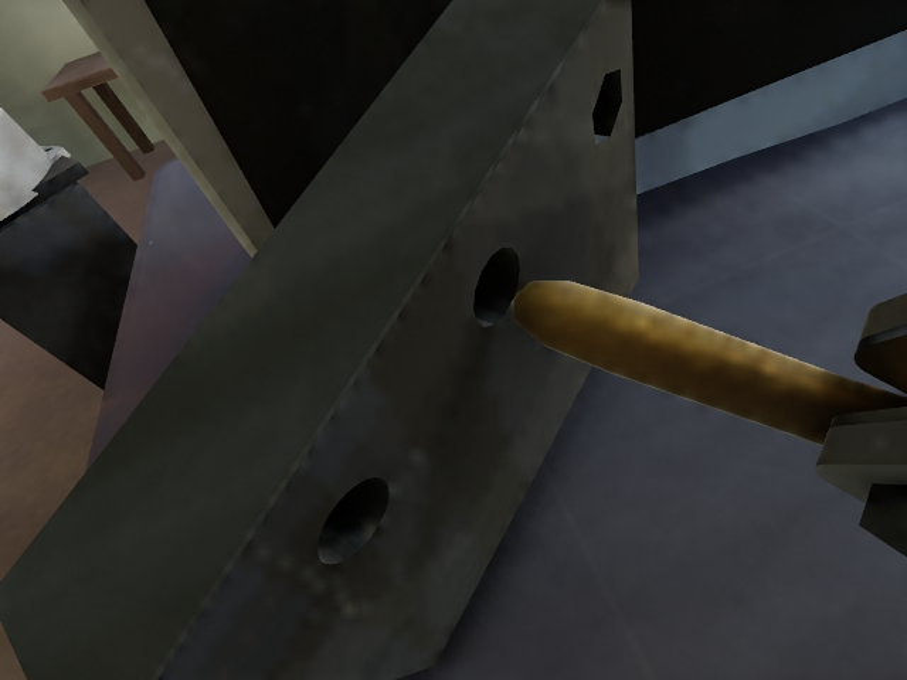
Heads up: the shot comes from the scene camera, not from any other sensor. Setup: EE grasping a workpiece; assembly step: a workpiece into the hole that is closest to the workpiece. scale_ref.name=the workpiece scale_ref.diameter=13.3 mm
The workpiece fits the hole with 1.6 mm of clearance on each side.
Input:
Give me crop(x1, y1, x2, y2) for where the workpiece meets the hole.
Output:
crop(370, 140, 710, 480)
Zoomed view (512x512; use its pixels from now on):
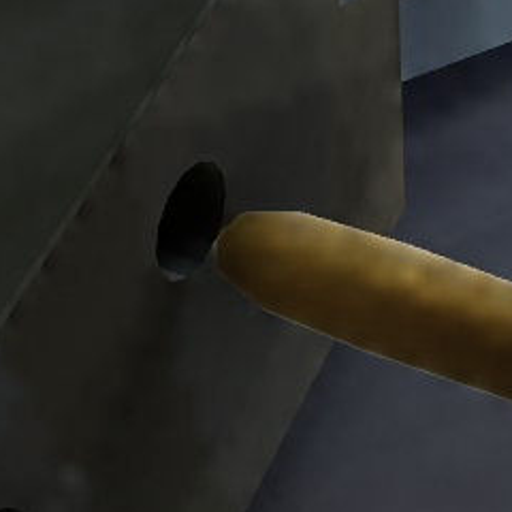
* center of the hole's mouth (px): [192, 222]
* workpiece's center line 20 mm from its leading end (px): [366, 291]
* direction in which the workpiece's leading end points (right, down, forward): [-0.78, -0.35, 0.52]
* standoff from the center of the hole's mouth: 4 mm
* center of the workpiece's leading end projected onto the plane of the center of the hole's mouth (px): [198, 232]

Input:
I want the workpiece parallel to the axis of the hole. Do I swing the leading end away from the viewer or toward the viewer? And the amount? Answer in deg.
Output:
0.8° toward

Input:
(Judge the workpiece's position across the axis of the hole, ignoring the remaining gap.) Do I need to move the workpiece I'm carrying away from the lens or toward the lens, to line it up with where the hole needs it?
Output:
I need to move it toward the lens.

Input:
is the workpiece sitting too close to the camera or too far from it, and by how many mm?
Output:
too far from the camera, 3 mm
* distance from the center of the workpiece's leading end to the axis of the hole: 3 mm
